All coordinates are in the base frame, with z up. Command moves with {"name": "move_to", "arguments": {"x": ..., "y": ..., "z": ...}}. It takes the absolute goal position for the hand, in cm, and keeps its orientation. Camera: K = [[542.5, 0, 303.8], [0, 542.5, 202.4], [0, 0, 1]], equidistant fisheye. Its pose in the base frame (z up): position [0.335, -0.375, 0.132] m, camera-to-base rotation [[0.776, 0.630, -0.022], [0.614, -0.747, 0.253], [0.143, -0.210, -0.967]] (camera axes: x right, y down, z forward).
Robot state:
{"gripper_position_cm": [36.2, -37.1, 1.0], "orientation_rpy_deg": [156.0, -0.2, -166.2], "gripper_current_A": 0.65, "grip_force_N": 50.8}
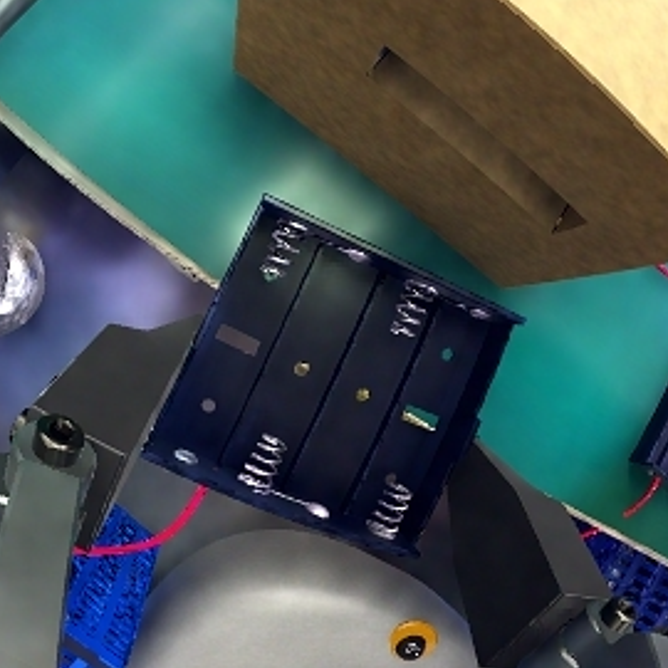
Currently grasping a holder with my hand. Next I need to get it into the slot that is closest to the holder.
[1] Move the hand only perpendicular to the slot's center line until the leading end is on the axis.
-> {"name": "move_to", "arguments": {"x": 36.2, "y": -37.1, "z": 1.0}}
